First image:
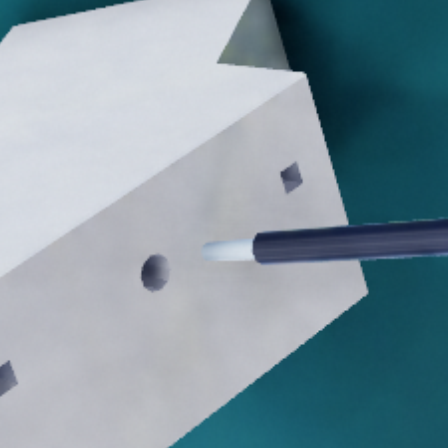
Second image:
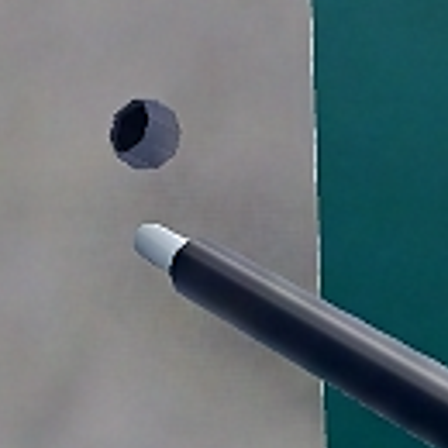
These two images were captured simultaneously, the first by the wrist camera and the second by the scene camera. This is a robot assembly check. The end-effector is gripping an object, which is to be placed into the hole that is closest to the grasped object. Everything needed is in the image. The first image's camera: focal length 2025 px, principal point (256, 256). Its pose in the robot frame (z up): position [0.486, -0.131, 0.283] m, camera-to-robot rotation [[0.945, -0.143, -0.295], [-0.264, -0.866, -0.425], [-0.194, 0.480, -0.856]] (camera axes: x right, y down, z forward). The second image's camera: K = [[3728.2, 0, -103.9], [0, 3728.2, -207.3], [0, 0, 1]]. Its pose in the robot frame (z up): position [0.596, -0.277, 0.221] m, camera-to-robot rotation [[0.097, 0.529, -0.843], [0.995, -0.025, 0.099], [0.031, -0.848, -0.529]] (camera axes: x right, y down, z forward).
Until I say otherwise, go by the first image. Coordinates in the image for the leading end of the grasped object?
(208, 251)
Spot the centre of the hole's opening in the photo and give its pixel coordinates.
(155, 272)
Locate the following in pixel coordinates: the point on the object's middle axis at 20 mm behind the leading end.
(322, 244)
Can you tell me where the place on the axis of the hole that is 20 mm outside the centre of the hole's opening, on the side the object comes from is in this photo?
(267, 297)
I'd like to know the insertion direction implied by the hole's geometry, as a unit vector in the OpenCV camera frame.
[-0.69, -0.14, 0.71]
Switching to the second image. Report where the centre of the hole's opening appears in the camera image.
(145, 134)
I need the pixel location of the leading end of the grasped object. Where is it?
(149, 240)
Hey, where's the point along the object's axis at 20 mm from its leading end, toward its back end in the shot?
(254, 301)
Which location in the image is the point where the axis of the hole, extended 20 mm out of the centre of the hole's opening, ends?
(199, 159)
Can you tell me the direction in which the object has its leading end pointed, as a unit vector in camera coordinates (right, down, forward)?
[-0.26, -0.07, 0.96]
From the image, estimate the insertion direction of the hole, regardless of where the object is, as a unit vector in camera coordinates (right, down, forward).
[-0.10, 0.01, 1.00]
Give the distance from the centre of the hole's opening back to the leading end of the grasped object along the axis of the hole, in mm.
2.6 mm
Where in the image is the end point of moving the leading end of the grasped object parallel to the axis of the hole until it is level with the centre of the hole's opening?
(143, 236)
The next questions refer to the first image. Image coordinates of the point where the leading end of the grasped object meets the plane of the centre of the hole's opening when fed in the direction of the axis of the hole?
(194, 249)
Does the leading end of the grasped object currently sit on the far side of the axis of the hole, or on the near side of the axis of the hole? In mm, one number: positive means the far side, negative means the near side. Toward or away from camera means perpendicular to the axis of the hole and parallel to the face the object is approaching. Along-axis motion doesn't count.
+5.6
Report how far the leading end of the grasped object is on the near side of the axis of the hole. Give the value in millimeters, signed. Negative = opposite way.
-5.6
